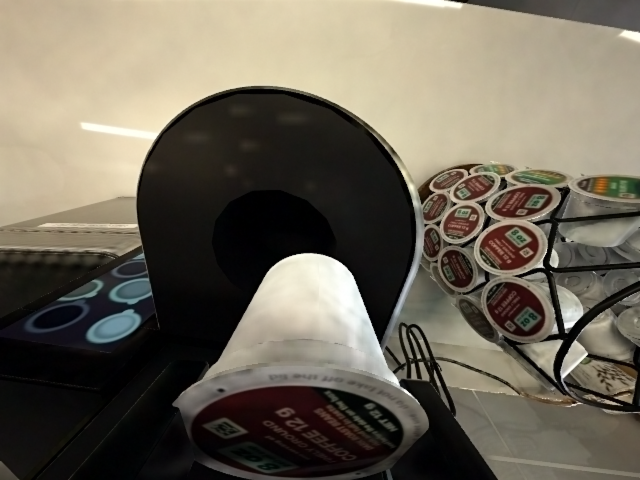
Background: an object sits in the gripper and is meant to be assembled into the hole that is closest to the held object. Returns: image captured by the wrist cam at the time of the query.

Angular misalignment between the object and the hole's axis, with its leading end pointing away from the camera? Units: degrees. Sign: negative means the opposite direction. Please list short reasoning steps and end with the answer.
If it were straight, the object would be seen about 38° from end-on
It's seen about 41° from end-on
Its back end leans 41 - 38 = 3° further from the camera, so its leading end points nearer to the camera
Final answer: -3
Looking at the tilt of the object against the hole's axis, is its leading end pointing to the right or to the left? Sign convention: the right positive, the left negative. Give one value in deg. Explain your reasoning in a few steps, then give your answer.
Leading end at [309, 289]
30 mm back along its center line: [303, 366]
If it were straight, that would be at [299, 361]
The difference has a component of 6.0 px to the right
At about 3.75 px/mm, that's 6.0 / 3.75 = 1.6 mm
Its back end leans asin(1.6 / 30) = 3° that way, so its leading end points to the left
Final answer: -3
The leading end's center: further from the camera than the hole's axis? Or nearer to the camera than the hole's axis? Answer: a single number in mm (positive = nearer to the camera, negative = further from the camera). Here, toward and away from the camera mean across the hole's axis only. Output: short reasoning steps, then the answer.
Leading end at [309, 289], hole at [274, 252]
Gap along the axis ≈ 14.5 mm
Pushed straight in, it lands at [312, 269]
Its miss has a component of 6.0 px further from the camera
Scale that way ≈ 1.9 px/mm
Offset = 6.0 / 1.9 = 3.2 mm
Final answer: -3.2
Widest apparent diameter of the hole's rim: 128 px
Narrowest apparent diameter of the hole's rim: 109 px
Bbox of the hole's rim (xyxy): [212, 189, 337, 301]
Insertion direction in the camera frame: [0.04, -0.41, 0.91]
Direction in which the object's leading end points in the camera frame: [0.00, -0.46, 0.89]
